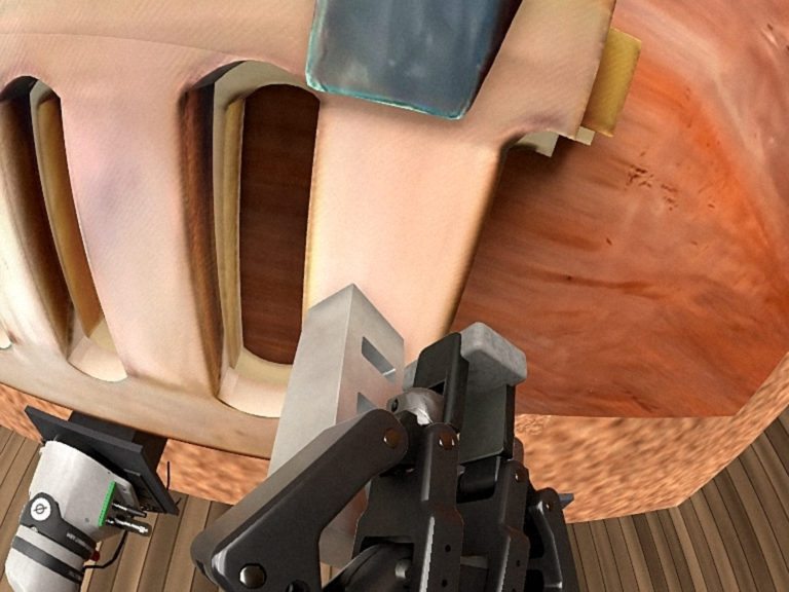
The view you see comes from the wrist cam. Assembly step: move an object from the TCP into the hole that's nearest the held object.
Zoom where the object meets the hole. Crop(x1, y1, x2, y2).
crop(310, 270, 610, 570)
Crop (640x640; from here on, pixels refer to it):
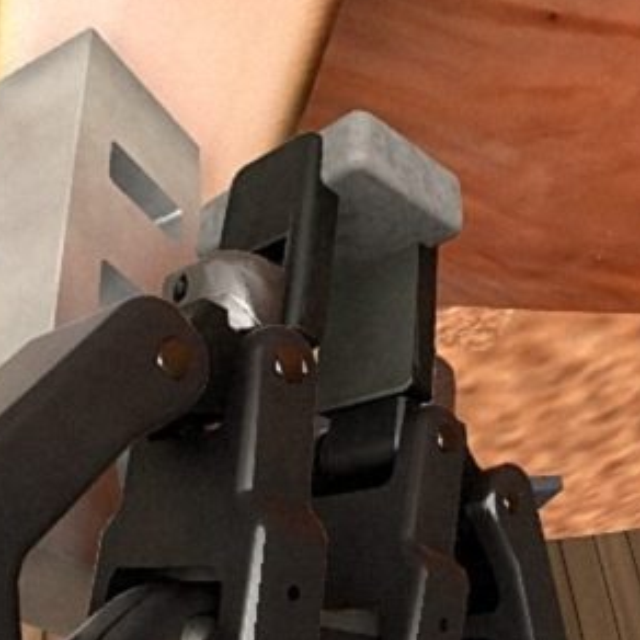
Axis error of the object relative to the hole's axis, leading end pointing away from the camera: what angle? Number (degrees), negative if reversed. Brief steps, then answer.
If it were straight, the object would be seen about 69° from end-on
It's seen about 49° from end-on
Its tail end leans 69 - 49 = 20° toward the camera, so its leading end points away from the camera
=> +20
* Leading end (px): (247,261)
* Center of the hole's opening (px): (143,318)
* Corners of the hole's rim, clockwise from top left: (101,256), (183,327), (184,377), (97,308)
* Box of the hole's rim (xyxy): [97, 256, 184, 377]
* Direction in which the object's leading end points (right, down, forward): [-0.61, 0.50, 0.61]
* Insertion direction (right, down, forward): [-0.83, 0.46, 0.32]
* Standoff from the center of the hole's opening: 25.8 mm
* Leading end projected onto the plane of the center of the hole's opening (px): (138,307)
